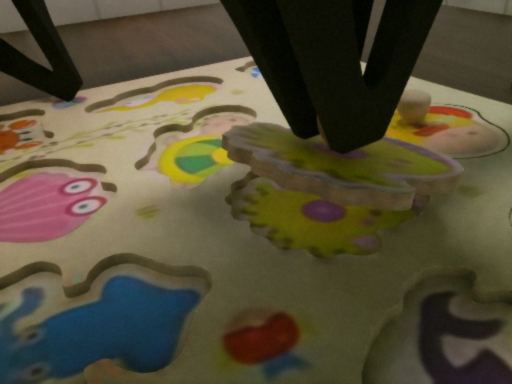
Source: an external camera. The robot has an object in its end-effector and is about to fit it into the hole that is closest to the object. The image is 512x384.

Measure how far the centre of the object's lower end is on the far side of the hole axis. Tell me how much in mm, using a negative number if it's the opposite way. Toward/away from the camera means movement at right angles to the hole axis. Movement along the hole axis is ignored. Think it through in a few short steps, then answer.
Leading end at [337, 163], hole at [323, 198]
Gap along the axis ≈ 19.2 mm
Pushed straight in, it lands at [338, 229]
Its miss has a component of 30.6 px towards the camera
Scale that way ≈ 1.83 px/mm
Offset = 30.6 / 1.83 = 16.7 mm
Answer: -16.7
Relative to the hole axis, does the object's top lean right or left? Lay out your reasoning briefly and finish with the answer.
Leading end at [337, 163]
10 mm back along its center line: [344, 123]
If it were straight, that would be at [336, 125]
The difference has a component of 7.7 px right
At about 4.24 px/mm, that's 7.7 / 4.24 = 1.8 mm
Its top leans asin(1.8 / 10) = 10° that way, so its leading end points left
Answer: Right
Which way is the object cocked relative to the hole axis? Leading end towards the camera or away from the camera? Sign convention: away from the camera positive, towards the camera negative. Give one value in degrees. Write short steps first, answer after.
If it were straight, the object would be seen about 65° from end-on
It's seen about 75° from end-on
Its top leans 75 - 65 = 10° away from the camera, so its leading end points towards the camera
Answer: -10
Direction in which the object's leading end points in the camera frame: [-0.12, 0.94, 0.33]
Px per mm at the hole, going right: 3.4
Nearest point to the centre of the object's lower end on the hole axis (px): [321, 138]
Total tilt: 15°
